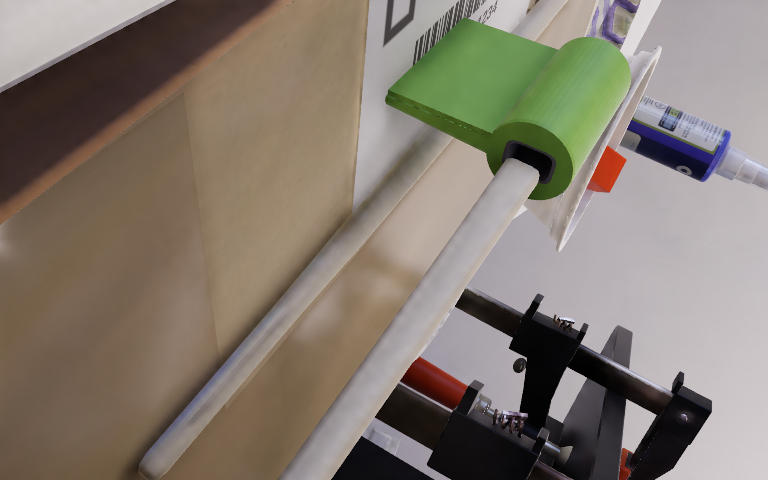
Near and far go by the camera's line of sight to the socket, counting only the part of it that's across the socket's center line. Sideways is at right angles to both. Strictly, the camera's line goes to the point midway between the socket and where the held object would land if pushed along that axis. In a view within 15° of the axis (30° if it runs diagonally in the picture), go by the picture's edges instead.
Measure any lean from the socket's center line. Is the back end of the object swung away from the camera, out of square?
Yes

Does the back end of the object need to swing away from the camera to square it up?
No
